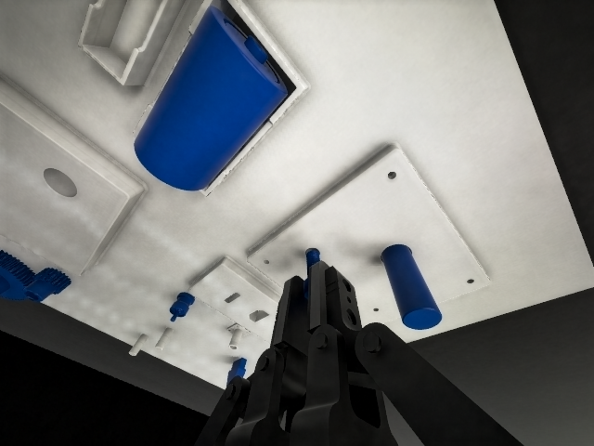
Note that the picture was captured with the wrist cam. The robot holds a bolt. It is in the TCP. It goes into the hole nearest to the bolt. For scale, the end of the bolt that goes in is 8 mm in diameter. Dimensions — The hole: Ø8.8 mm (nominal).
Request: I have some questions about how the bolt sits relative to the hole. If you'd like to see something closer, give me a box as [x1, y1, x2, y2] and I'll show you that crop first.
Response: [260, 200, 360, 300]
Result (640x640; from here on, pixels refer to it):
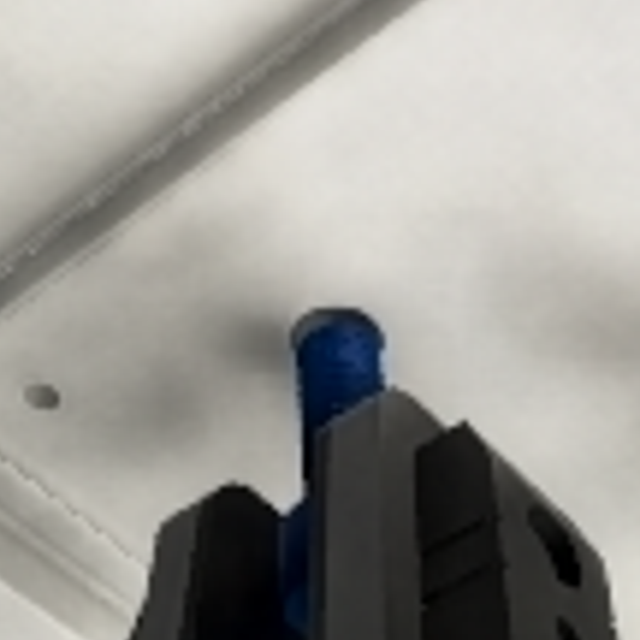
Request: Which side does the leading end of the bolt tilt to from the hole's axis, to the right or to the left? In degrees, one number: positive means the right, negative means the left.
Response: -7
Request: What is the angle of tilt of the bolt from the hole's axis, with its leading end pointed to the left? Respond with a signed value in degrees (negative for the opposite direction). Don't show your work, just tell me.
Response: 7
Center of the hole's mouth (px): (336, 342)
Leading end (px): (337, 349)
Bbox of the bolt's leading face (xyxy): [296, 320, 379, 377]
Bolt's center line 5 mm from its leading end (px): (341, 389)
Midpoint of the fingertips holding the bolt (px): (350, 577)
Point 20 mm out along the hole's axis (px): (326, 499)
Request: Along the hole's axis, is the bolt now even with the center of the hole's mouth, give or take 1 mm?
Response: Yes
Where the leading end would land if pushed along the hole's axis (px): (338, 343)
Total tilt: 9°
